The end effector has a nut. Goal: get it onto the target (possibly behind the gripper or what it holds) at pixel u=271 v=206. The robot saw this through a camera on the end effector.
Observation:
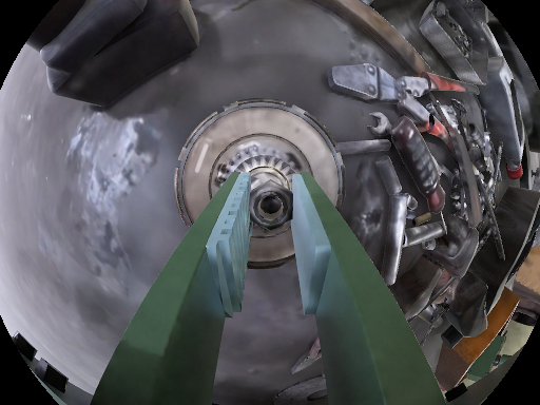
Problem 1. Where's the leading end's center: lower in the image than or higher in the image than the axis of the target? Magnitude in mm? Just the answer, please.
2.0 mm higher
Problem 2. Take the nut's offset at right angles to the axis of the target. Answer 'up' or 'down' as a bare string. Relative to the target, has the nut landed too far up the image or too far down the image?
up
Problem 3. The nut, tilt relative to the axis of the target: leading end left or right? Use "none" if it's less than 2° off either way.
Right
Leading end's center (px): (270, 202)
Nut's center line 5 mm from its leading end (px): (270, 205)
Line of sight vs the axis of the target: 15°
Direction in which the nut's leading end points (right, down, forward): [0.01, -0.21, 0.98]
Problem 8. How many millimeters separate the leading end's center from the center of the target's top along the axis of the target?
Hard to tell from nearly end-on: probably 0 to 5 mm. A look from the side would settle it.
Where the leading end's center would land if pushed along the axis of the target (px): (270, 202)
